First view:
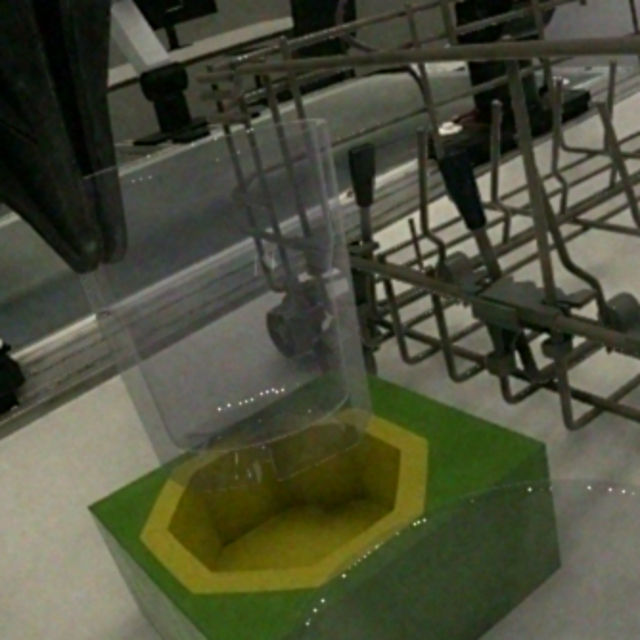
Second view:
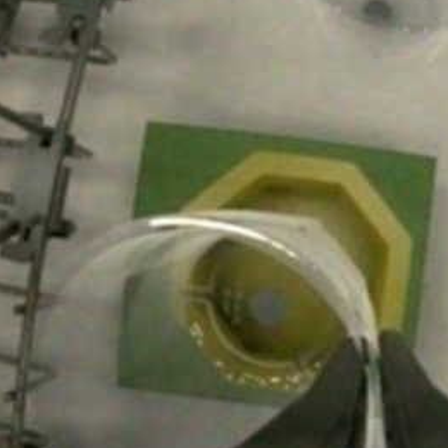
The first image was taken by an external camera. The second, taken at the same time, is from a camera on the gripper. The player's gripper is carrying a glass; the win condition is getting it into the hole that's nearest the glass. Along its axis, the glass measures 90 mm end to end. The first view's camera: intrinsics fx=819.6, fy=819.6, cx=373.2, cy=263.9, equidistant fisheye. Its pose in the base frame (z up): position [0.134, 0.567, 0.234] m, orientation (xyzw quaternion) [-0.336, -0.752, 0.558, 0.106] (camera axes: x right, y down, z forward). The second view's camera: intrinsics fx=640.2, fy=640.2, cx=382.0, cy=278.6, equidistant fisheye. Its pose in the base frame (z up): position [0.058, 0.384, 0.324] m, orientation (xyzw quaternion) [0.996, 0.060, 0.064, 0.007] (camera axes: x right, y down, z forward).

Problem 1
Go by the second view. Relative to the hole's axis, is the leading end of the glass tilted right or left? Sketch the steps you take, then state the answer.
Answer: Leading end at (272, 302)
50 mm back along its center line: (236, 350)
If it were straight, that would be at (263, 313)
The difference has a component of 27.8 px left
At about 3.7 px/mm, that's 27.8 / 3.7 = 7.5 mm
Its rear end leans asin(7.5 / 50) = 9° that way, so its leading end points right
=> Right
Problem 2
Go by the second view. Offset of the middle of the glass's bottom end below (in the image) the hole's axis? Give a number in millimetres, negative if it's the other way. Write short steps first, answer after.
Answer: Leading end at (272, 302), hole at (289, 273)
Gap along the axis ≈ 9.1 mm
Pushed straight in, it lands at (273, 301)
Its miss has a component of 27.7 px down in the image
Scale that way ≈ 2.8 px/mm
Offset = 27.7 / 2.8 = 9.9 mm
=> 9.9
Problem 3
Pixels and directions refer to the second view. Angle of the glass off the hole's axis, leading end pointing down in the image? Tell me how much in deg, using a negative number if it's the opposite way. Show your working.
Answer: Leading end at (272, 302)
50 mm back along its center line: (236, 350)
If it were straight, that would be at (263, 313)
The difference has a component of 37.6 px down in the image
At about 3.72 px/mm, that's 37.6 / 3.72 = 10.1 mm
Its rear end leans asin(10.1 / 50) = 12° that way, so its leading end points up in the image
=> -12
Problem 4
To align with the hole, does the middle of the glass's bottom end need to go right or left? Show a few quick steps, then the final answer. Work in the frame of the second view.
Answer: Leading end at (272, 302), hole at (289, 273)
Gap along the axis ≈ 9.1 mm
Pushed straight in, it lands at (273, 301)
Its miss has a component of 16.7 px left
Scale that way ≈ 2.79 px/mm
Offset = 16.7 / 2.79 = 6.0 mm
=> Right
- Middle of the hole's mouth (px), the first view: (284, 491)
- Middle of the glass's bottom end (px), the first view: (270, 447)
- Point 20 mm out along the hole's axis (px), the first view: (265, 436)
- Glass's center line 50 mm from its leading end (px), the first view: (223, 289)
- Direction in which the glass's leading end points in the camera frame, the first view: [0.25, 0.96, 0.11]
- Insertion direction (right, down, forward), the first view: [0.22, 0.91, 0.36]
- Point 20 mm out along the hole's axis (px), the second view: (288, 274)
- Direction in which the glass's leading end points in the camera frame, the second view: [0.03, -0.22, 0.97]
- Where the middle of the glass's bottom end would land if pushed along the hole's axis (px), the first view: (278, 470)
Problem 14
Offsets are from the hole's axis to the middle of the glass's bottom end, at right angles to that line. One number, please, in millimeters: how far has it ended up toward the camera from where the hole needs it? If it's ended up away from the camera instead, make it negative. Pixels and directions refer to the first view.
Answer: -11.6 mm
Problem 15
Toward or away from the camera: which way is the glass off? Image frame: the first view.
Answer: Away from the camera
